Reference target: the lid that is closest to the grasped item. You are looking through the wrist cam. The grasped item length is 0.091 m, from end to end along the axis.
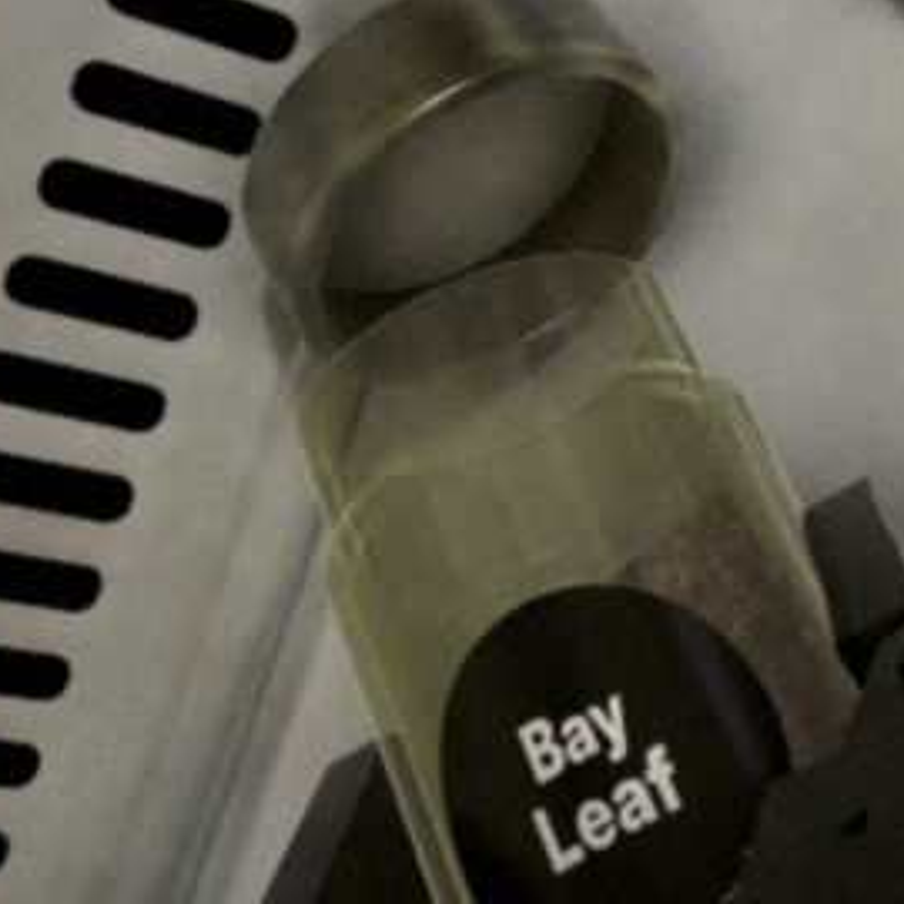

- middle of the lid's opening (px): (503, 233)
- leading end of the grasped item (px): (485, 374)
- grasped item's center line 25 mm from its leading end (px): (585, 600)
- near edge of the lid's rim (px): (435, 124)
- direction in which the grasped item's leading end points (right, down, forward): [-0.41, -0.78, 0.48]
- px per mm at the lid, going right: 10.2
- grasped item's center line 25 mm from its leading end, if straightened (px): (615, 572)
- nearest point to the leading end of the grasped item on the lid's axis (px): (551, 300)
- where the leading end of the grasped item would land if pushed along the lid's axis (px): (440, 306)
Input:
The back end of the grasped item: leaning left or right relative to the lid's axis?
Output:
left
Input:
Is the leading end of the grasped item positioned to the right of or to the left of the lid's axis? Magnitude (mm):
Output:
9.2 mm left
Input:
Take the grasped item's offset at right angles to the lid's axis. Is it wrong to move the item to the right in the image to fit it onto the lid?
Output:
No
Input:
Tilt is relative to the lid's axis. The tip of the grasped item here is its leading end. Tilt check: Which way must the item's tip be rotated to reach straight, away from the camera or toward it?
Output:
The tip must be rotated 4.2° away from the camera.
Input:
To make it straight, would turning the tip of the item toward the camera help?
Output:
No
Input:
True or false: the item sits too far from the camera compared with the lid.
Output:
True
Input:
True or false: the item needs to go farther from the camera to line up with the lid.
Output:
False
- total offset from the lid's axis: 10.1 mm
